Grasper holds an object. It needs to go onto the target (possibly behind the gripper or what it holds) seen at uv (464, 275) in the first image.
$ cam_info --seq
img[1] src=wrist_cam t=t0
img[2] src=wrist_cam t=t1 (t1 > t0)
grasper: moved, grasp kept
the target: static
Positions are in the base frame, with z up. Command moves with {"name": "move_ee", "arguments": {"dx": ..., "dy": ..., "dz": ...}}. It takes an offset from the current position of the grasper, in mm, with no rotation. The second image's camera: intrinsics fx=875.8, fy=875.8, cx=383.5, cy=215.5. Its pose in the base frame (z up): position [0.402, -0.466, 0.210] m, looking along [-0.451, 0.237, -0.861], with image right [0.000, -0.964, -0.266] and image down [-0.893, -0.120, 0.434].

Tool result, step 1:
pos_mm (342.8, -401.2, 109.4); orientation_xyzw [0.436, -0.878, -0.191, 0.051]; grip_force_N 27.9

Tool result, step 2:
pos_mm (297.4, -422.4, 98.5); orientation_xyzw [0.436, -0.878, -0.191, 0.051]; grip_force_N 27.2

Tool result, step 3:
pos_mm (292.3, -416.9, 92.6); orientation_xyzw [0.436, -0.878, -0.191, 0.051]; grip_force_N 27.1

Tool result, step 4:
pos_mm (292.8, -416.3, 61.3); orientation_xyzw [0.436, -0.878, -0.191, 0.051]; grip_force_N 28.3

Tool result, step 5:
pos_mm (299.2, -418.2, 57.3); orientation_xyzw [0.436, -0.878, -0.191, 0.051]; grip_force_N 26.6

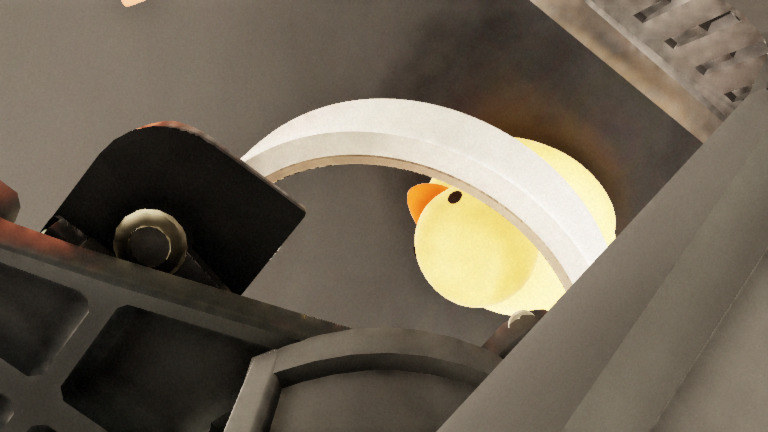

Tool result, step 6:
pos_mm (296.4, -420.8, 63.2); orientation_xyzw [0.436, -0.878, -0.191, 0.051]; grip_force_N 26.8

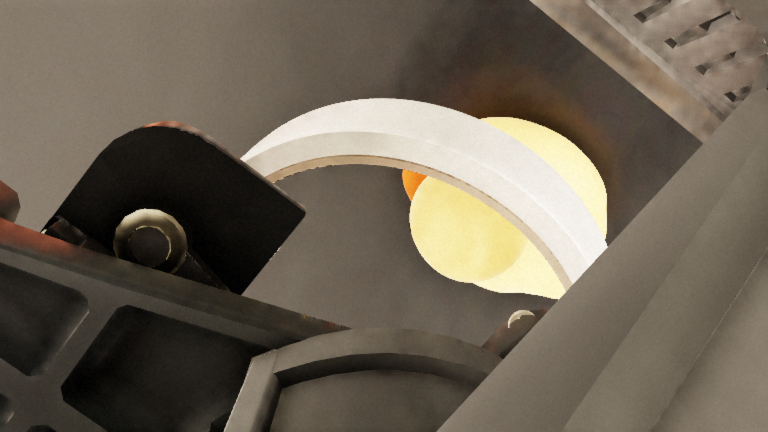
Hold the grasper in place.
{"name": "move_ee", "arguments": {"dx": 0.0, "dy": 0.0, "dz": 0.0}}
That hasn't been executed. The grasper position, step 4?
(292.8, -416.3, 61.3)
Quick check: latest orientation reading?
[0.436, -0.878, -0.191, 0.051]
